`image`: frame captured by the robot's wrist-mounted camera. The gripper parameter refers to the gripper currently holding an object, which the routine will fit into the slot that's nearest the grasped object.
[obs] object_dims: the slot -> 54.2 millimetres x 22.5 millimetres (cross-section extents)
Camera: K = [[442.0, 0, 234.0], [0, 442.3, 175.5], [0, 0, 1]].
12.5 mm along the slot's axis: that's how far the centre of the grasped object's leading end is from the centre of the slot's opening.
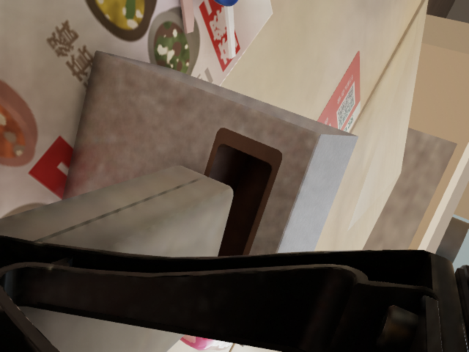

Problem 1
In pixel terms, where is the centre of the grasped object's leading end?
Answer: [193, 243]

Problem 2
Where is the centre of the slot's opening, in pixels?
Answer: [222, 223]

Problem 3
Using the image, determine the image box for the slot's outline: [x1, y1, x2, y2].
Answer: [178, 141, 273, 303]

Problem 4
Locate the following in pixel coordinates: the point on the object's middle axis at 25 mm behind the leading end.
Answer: [148, 271]

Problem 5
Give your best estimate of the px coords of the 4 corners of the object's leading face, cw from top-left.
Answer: [182, 166], [237, 188], [203, 316], [155, 289]

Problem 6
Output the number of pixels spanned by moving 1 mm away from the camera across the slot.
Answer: 2.3

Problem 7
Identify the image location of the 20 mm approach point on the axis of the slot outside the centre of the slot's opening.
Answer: [190, 233]

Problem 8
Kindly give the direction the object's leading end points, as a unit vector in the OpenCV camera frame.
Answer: [0.44, -0.20, 0.88]

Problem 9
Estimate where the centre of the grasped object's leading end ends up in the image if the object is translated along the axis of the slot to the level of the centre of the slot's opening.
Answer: [212, 236]

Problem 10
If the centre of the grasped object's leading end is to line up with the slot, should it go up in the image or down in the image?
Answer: Up

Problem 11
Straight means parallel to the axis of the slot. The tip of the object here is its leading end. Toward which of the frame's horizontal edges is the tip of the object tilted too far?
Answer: Toward the top edge

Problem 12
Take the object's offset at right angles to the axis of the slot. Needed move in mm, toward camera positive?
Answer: 6 mm

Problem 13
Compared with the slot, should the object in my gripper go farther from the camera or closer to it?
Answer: It should go closer to the camera.

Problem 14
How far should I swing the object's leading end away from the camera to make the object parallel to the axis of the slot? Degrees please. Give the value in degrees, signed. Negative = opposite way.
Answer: 0.0

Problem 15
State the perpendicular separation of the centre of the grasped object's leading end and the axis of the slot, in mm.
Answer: 7 mm
